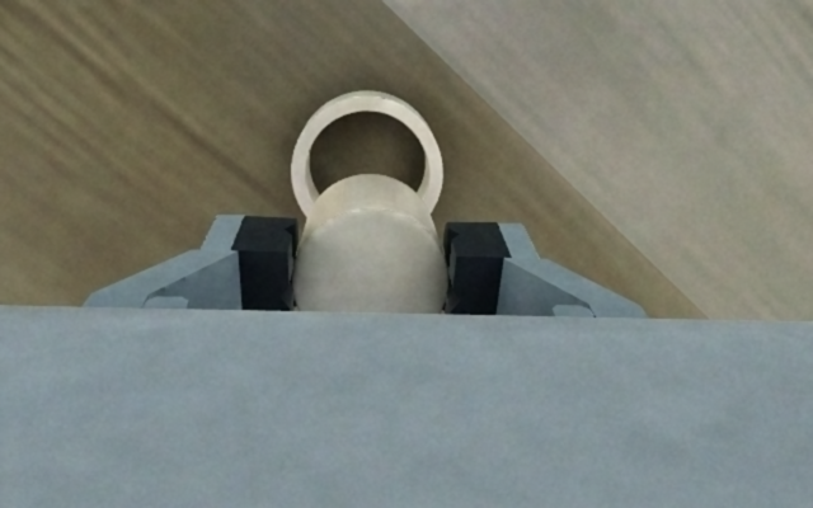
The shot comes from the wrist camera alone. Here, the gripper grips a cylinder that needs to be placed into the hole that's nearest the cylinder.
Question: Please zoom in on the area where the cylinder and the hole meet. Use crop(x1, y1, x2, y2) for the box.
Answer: crop(230, 50, 570, 390)
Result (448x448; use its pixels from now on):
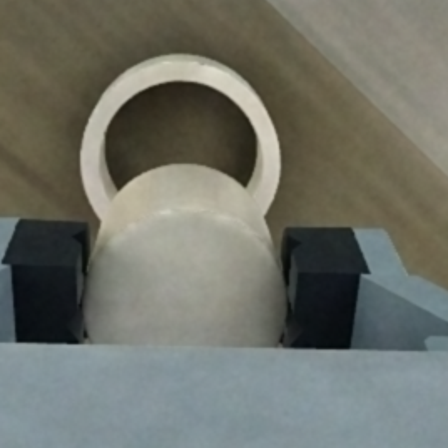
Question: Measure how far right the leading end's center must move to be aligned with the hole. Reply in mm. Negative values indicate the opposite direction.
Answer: -0.6
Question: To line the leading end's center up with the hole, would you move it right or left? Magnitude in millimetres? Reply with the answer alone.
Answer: 0.6 mm left
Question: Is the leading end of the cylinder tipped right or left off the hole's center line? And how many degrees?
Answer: 0.7° left
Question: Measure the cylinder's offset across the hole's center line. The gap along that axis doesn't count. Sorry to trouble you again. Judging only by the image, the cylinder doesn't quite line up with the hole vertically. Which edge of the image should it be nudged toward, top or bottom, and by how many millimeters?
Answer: Top, 7.6 mm
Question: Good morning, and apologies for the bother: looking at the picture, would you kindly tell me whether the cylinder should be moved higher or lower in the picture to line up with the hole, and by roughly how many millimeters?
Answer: Higher, by 7.6 mm
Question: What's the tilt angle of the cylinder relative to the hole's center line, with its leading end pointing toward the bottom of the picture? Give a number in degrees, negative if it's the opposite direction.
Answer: 0.0
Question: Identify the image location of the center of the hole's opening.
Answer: [180, 164]
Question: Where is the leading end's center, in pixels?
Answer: [183, 245]
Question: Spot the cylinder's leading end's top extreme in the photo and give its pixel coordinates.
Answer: [182, 162]
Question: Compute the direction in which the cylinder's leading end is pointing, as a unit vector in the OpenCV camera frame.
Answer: [-0.06, -0.33, 0.94]
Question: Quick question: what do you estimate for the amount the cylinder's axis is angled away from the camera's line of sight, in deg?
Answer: 18.0
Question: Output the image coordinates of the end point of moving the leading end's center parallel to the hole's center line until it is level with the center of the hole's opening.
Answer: [184, 201]
